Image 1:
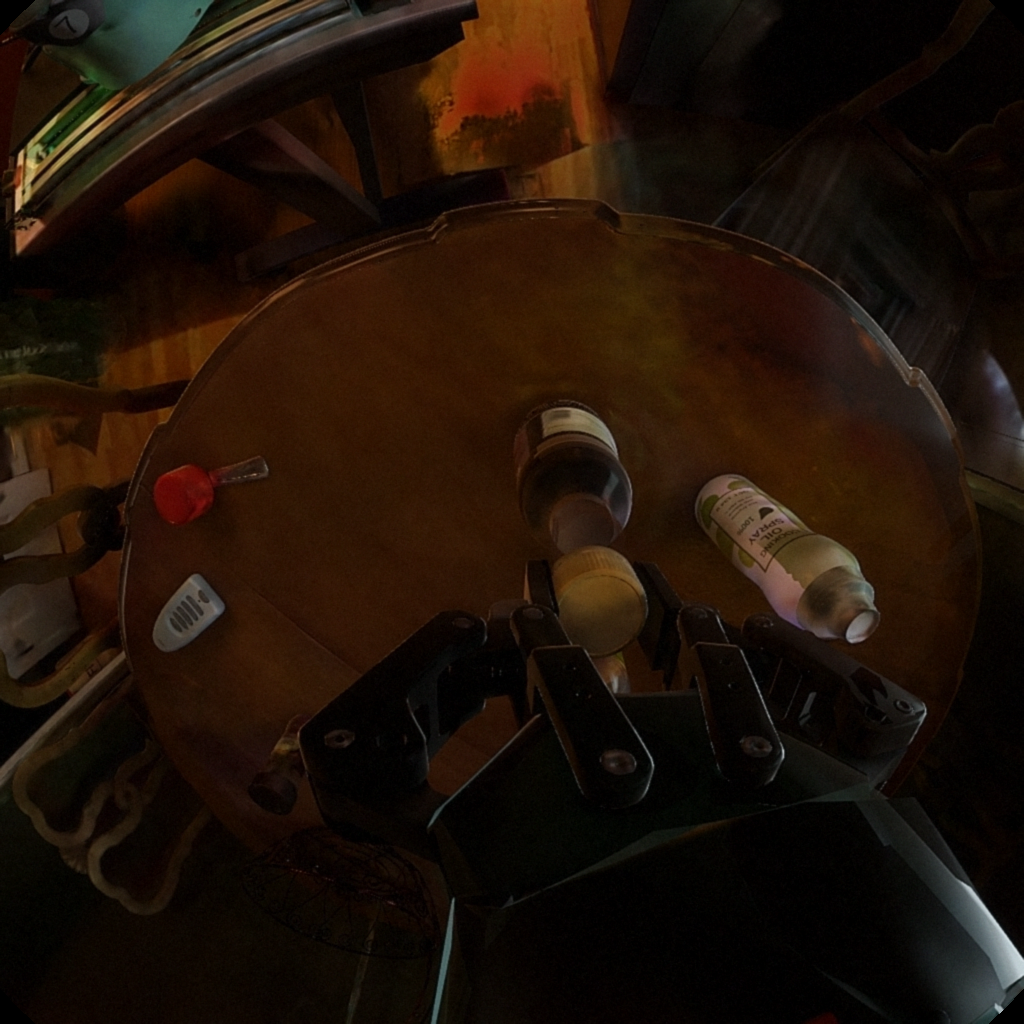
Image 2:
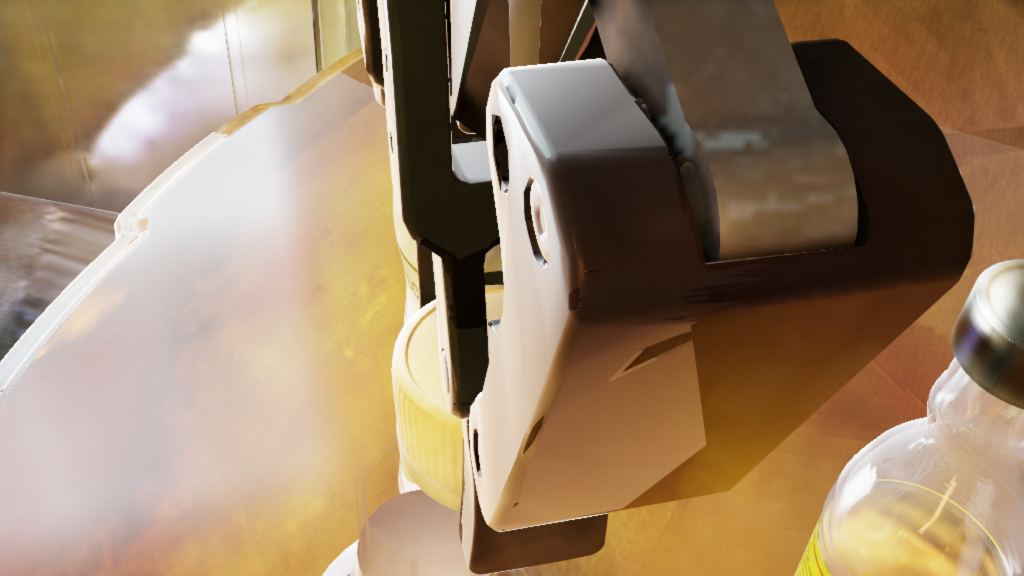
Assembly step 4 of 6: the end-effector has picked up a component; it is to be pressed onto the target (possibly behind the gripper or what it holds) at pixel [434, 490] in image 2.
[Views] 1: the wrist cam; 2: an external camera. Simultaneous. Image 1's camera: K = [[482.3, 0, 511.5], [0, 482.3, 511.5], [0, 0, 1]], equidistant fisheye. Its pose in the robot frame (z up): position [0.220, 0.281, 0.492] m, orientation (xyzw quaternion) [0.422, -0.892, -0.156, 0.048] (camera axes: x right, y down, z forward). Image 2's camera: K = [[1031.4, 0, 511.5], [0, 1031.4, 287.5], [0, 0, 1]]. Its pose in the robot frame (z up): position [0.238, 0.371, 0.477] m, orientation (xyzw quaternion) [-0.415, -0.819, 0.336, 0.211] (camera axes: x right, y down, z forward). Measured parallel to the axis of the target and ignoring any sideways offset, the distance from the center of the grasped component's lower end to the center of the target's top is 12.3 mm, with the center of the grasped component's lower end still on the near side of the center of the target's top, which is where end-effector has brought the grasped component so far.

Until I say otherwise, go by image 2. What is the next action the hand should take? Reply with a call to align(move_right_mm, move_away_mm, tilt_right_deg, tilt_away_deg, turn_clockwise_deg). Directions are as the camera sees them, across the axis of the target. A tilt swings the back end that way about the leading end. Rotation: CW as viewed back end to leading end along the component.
align(-10.6, -2.9, 4, -2, 0)
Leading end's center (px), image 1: (590, 590)
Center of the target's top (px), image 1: (589, 548)
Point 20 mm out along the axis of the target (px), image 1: (595, 572)
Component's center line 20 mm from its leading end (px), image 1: (599, 617)
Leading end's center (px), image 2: (500, 435)
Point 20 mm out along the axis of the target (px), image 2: (436, 415)
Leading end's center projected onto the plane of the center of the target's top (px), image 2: (496, 480)
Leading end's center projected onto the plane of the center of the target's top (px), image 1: (586, 575)
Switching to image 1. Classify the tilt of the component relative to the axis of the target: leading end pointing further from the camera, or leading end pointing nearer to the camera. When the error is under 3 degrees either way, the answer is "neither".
neither
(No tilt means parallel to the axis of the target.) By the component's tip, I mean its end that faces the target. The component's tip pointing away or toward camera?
away
